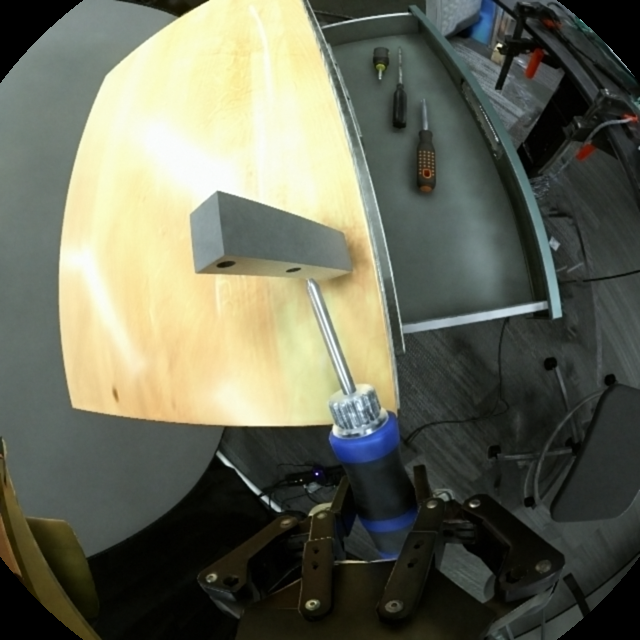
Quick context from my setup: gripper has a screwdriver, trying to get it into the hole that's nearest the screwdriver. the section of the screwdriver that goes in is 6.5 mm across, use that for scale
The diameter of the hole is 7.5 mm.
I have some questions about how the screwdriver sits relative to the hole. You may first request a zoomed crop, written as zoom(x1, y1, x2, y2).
zoom(270, 260, 380, 370)
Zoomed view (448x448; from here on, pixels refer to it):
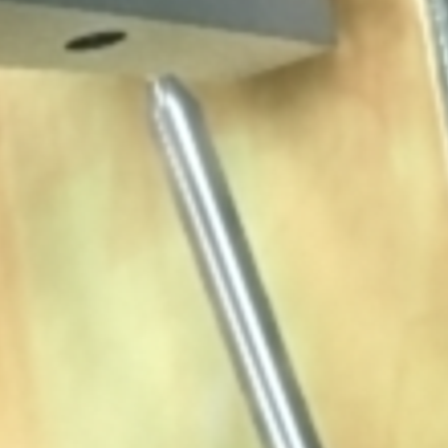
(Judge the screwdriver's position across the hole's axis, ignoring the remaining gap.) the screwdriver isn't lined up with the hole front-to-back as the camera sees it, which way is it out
forward, toward the camera
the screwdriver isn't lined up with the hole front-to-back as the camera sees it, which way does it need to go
back, away from the camera
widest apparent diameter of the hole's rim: 63 px
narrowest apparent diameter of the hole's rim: 15 px
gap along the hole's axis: 7.1 mm
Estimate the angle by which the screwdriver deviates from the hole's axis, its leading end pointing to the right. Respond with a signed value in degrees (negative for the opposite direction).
-7
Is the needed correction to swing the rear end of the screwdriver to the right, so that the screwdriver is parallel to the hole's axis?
no
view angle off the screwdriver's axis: 84°
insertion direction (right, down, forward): [-0.21, -0.98, 0.04]
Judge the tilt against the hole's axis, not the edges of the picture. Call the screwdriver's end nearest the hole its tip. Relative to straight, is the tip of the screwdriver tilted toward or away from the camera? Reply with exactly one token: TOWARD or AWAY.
TOWARD
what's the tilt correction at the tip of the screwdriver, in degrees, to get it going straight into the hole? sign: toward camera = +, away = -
-5°
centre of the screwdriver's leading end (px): [160, 79]
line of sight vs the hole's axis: 76°
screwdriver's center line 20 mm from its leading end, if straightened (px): [197, 250]
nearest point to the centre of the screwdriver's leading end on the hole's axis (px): [107, 98]
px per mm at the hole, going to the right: 8.4
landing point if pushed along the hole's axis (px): [147, 20]
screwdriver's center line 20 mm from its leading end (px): [218, 244]
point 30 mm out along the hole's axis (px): [147, 288]
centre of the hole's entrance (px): [95, 41]
